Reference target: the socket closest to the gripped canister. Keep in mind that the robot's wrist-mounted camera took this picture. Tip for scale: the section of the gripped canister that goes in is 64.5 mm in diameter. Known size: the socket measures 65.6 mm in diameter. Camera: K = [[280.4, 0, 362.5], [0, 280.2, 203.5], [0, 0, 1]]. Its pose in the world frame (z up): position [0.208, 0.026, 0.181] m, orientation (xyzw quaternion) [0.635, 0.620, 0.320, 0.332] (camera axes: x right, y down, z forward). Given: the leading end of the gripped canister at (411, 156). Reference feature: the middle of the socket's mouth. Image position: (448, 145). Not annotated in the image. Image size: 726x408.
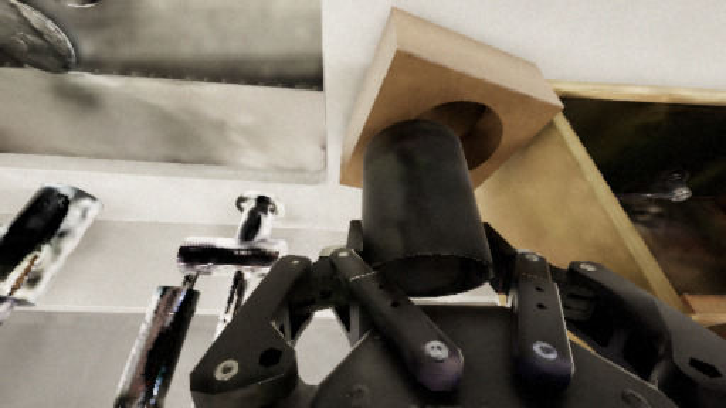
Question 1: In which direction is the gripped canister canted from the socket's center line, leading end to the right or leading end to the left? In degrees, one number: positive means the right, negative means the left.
1

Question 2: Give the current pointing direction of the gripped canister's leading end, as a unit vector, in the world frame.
[-0.01, 0.01, -1.00]

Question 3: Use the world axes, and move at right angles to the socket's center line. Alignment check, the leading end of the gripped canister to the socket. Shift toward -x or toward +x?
-x

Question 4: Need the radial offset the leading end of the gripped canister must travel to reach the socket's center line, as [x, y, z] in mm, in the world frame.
[-7.4, 23.0, 0.0]

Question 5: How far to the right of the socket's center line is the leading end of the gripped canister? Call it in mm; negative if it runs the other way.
-24.1

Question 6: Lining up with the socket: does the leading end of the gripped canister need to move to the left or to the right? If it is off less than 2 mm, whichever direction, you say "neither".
Right

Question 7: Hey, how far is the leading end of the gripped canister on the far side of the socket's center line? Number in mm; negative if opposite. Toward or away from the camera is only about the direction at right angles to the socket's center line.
0.5

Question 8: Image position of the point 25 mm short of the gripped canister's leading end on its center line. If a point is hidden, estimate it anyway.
(414, 186)

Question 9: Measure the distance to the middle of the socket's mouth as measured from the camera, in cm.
19.1 cm

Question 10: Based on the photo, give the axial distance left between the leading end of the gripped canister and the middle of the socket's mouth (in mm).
1.9

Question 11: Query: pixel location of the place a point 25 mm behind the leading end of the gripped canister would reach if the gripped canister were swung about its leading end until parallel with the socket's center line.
(414, 186)

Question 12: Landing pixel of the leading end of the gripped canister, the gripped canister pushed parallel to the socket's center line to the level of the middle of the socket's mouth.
(410, 154)
